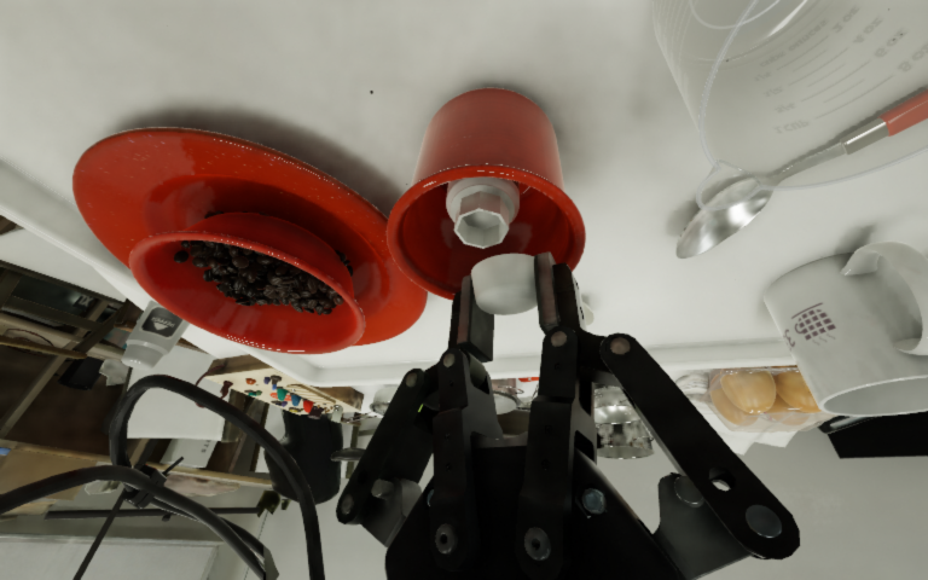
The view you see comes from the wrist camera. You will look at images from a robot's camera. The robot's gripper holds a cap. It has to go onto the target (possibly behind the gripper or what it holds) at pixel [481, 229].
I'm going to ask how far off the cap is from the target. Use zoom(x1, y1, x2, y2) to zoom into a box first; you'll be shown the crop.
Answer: zoom(420, 170, 590, 340)
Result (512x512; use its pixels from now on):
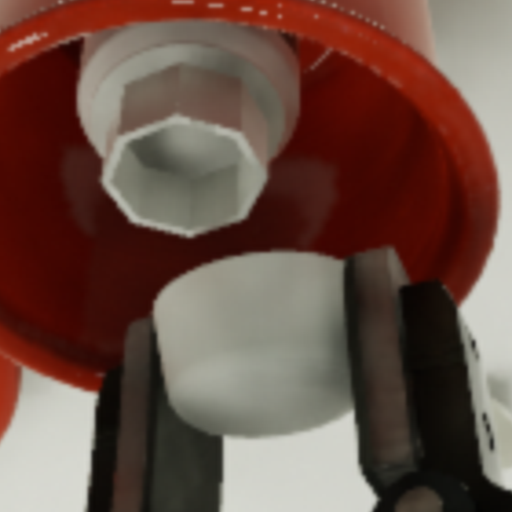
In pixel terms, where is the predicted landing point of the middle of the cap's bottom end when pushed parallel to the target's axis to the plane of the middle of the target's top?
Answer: [259, 204]
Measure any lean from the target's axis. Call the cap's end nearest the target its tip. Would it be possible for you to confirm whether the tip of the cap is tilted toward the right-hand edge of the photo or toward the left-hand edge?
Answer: It is tilted toward the left-hand edge.
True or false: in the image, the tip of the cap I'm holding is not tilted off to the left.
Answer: False
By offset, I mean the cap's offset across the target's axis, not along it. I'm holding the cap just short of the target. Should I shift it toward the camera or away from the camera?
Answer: I should shift it toward the camera.
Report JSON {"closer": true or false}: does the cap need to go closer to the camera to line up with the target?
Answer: {"closer": true}
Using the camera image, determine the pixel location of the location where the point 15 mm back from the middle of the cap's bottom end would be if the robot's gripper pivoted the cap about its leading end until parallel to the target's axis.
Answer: [259, 387]
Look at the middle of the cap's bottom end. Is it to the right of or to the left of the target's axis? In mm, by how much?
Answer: right, 12.0 mm
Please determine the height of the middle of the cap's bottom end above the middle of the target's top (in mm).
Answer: 20.9 mm
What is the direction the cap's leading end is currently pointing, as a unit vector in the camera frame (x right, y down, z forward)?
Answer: [-0.06, -0.91, 0.40]
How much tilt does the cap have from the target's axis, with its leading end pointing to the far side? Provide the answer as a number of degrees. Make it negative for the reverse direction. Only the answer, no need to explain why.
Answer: -12
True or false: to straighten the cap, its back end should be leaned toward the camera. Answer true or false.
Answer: true
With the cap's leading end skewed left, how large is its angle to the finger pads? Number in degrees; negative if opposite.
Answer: 0
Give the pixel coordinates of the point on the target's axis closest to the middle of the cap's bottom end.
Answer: [179, 280]
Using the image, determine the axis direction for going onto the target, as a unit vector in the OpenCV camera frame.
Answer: [0.07, -0.81, 0.58]
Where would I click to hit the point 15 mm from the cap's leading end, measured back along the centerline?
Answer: [270, 397]
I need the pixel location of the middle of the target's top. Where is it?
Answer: [185, 179]
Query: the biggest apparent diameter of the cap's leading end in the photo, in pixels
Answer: 216 px
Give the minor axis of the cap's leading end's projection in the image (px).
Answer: 95 px
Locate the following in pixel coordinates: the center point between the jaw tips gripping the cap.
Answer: [276, 320]
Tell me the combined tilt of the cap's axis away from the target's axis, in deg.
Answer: 14°
